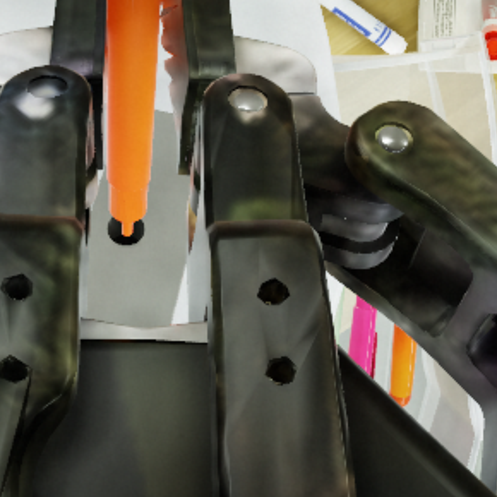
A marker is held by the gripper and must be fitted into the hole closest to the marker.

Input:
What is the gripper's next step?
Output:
Swing the marker's tail end 14 deg to the near side, pivoting on its leading end. Shift the marker 9 mm to the far side. Then slide it straight in.
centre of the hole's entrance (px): [125, 228]
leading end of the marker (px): [127, 234]
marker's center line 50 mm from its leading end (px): [132, 70]
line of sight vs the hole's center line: 24 deg
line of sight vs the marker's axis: 38 deg
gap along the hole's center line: 18 mm
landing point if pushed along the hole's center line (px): [125, 263]
